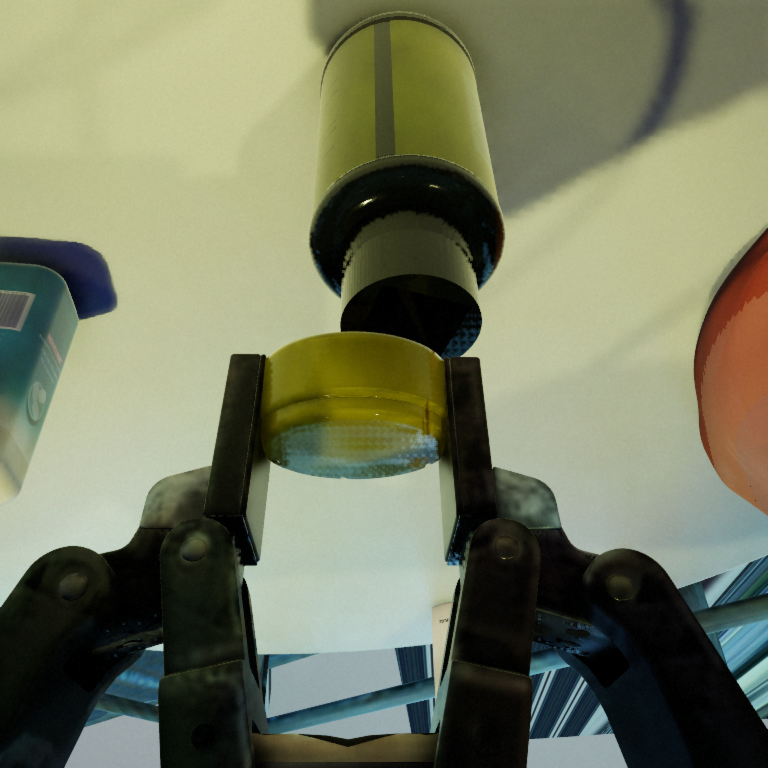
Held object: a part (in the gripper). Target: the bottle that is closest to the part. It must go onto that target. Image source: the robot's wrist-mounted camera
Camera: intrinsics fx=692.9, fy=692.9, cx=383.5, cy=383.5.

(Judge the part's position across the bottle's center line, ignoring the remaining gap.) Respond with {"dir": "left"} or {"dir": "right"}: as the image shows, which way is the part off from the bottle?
{"dir": "left"}

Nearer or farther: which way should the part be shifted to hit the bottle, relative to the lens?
Farther

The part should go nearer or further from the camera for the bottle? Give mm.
Further, 0.9 mm.

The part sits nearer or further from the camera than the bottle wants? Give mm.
Nearer, 0.9 mm.

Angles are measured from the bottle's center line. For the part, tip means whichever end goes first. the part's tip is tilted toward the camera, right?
yes
